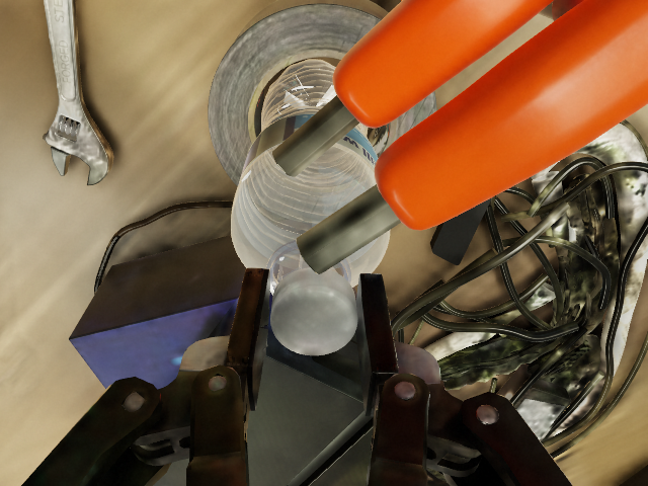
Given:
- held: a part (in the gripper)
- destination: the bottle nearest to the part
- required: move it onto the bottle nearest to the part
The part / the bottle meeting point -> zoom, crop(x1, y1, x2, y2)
crop(250, 240, 390, 380)
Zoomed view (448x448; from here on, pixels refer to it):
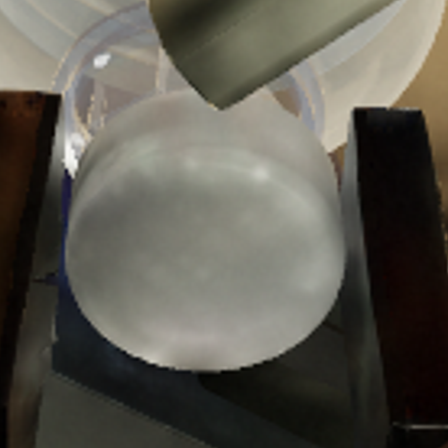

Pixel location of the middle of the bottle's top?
(179, 172)

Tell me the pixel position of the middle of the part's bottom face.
(205, 200)

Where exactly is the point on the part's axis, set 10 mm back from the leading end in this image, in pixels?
(203, 267)

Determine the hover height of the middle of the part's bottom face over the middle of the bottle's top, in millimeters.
8.1

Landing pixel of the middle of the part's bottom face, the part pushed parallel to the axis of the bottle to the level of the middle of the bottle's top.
(208, 150)

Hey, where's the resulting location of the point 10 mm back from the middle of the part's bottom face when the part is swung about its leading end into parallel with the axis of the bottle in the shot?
(201, 268)

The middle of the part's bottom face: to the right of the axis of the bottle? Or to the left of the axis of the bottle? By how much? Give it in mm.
2.7 mm right

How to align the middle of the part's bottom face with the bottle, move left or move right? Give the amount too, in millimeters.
2.7 mm left

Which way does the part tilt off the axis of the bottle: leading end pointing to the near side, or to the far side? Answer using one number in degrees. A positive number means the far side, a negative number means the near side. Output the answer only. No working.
0

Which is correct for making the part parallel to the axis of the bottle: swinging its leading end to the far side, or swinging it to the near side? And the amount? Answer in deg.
0 deg

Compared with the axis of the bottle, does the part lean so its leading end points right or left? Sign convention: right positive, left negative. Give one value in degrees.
-1

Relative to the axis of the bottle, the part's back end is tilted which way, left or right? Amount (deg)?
1 deg right

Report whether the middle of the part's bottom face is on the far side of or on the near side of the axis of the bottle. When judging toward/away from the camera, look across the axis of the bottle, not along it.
near side

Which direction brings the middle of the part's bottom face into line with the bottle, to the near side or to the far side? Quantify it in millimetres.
3.0 mm to the far side
